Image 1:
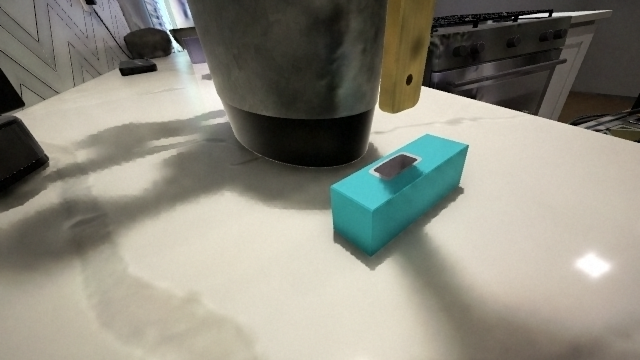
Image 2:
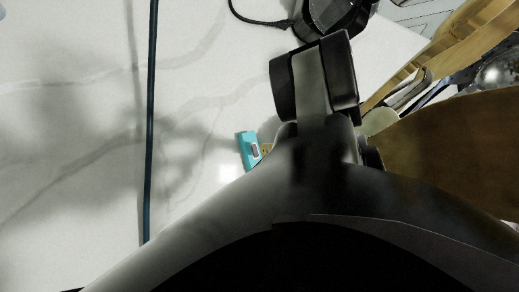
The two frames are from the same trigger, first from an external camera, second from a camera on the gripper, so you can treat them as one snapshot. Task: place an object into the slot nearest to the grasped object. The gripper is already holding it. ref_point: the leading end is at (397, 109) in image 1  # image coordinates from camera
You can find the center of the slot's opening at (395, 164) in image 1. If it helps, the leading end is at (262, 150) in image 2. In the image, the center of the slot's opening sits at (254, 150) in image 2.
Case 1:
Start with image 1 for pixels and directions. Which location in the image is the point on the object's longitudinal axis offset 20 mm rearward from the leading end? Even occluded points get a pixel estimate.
(403, 64)
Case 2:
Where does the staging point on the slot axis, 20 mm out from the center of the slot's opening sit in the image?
(398, 129)
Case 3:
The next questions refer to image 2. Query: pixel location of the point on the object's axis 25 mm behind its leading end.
(268, 150)
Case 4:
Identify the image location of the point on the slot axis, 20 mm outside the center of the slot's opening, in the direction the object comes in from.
(259, 150)
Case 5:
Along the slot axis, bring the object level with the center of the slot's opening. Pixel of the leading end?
(255, 150)
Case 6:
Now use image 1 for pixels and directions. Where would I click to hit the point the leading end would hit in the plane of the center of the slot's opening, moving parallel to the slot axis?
(393, 163)
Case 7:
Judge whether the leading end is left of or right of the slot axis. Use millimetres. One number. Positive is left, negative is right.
1.0
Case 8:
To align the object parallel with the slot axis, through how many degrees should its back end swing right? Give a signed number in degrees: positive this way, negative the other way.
-3
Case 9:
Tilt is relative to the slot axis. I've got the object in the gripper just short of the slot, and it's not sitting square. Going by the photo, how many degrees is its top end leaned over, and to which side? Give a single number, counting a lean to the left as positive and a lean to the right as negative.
-3°
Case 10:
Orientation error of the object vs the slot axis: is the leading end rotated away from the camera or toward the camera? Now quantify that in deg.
2 degrees toward
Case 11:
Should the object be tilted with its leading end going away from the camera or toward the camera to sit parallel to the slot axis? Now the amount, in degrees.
2 degrees away
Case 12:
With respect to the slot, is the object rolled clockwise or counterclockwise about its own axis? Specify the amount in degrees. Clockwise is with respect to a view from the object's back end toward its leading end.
0 degrees
